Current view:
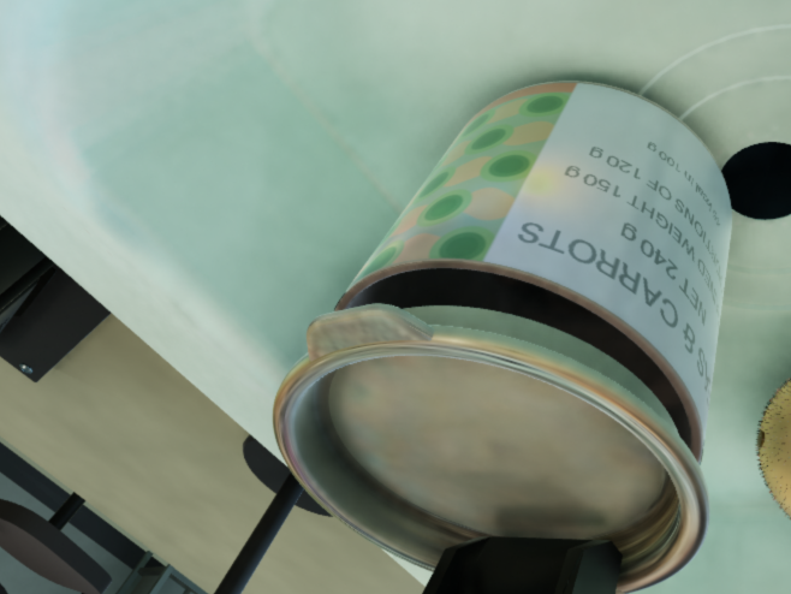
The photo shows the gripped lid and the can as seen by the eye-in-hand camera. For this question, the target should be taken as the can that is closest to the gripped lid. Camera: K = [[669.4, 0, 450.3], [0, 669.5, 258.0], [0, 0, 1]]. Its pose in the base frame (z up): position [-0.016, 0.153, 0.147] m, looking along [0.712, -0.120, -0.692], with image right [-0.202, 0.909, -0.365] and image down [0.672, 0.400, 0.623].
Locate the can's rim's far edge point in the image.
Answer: x=466, y=491
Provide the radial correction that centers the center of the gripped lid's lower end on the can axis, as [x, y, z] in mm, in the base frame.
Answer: [-0.4, -0.3, 0.0]
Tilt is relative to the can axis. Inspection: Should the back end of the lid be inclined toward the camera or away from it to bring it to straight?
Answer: The back end should be inclined 1.8° away from the camera.
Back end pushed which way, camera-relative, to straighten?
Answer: Away from the camera.
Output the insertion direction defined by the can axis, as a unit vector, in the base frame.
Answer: [0.00, 0.00, -1.00]
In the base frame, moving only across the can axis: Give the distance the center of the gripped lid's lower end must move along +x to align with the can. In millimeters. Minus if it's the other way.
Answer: -0.4
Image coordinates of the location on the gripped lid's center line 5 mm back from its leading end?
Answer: x=481, y=466
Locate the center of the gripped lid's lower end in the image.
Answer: x=488, y=439
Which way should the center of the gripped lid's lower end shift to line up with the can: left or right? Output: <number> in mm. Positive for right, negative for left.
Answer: -0.3
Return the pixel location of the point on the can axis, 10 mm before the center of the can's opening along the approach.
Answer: x=477, y=461
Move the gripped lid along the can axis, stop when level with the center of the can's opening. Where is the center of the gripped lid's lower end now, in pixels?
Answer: x=499, y=412
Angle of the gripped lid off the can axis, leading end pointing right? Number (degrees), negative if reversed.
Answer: -5.9
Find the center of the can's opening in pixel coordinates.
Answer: x=498, y=410
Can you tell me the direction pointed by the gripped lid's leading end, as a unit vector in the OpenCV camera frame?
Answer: [0.26, -0.64, 0.72]
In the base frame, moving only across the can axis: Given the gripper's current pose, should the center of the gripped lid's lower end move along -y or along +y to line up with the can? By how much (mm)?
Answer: 0.3 mm -y
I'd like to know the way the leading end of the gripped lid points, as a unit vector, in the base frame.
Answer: [0.04, -0.10, -0.99]
